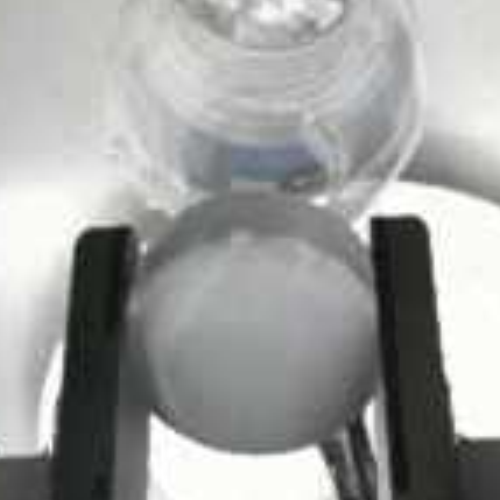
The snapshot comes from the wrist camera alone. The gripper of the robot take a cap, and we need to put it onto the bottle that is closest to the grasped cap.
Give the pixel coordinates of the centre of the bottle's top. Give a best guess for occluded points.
(261, 196)

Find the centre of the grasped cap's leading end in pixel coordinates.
(257, 299)

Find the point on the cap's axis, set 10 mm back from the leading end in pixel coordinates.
(255, 345)

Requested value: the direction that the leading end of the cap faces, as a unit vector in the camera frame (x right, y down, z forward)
[0.05, -0.42, 0.91]

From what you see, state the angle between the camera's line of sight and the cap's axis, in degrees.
31 deg

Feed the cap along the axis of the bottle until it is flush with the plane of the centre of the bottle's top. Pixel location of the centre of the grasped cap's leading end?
(261, 187)

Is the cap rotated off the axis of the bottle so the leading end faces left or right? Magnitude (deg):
right, 1 deg

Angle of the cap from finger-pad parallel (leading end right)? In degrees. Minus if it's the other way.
0

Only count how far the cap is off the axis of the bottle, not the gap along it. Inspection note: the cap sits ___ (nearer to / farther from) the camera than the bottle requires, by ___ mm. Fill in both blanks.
Nearer to, 1.5 mm

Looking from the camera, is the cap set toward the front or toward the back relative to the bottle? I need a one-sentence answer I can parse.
It is set toward the front.

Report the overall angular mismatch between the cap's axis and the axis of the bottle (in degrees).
1 deg
